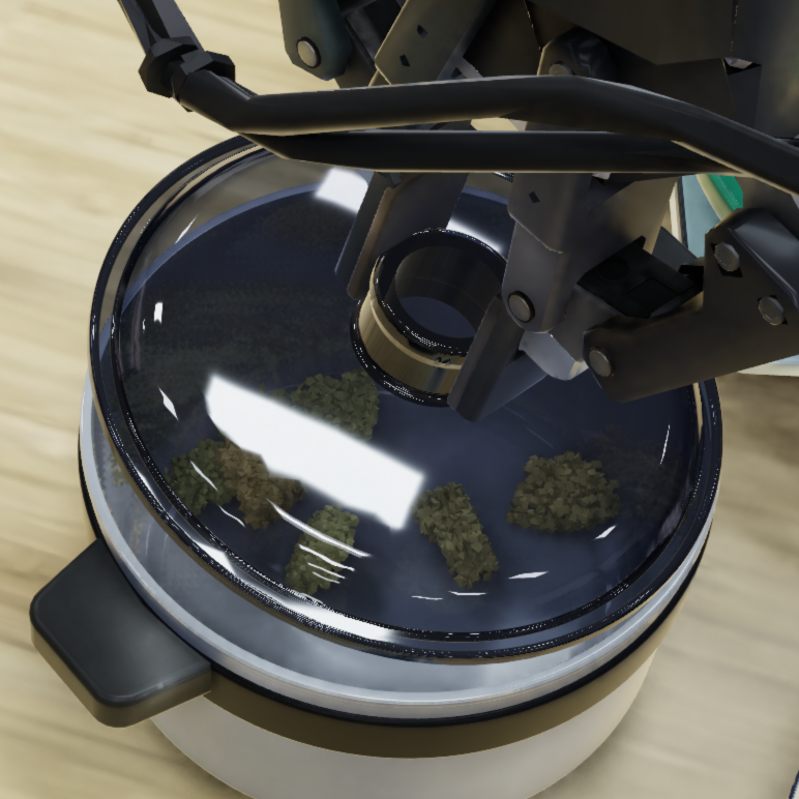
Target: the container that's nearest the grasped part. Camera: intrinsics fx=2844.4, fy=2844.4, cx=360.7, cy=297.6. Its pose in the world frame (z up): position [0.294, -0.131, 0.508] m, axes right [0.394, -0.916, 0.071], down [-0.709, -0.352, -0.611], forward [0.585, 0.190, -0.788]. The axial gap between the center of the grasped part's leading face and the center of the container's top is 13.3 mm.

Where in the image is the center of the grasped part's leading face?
x=410, y=377
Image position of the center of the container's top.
x=402, y=420
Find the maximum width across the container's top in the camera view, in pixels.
645 px
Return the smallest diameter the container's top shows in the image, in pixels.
522 px
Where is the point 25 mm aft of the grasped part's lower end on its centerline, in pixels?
x=446, y=299
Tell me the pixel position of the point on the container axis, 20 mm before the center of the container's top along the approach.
x=411, y=359
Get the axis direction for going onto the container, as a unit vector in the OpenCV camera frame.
[-0.07, 0.61, 0.79]
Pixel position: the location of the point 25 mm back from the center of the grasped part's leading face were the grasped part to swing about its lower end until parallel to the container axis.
x=421, y=296
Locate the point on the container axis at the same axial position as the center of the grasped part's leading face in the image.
x=408, y=380
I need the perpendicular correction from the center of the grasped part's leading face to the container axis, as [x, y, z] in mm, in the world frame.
[-0.9, -0.1, 0.0]
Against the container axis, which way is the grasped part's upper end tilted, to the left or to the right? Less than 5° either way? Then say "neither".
Right
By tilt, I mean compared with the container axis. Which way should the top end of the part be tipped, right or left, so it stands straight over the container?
It should be tipped left.
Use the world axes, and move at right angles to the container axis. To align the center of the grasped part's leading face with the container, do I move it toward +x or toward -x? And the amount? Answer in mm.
-x, 0.9 mm
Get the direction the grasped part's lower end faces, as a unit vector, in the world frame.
[-0.07, 0.17, -0.98]
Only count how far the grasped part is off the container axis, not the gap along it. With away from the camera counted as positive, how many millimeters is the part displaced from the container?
0.8 mm
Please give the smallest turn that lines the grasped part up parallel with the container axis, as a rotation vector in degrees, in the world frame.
[-10, -4, 0]
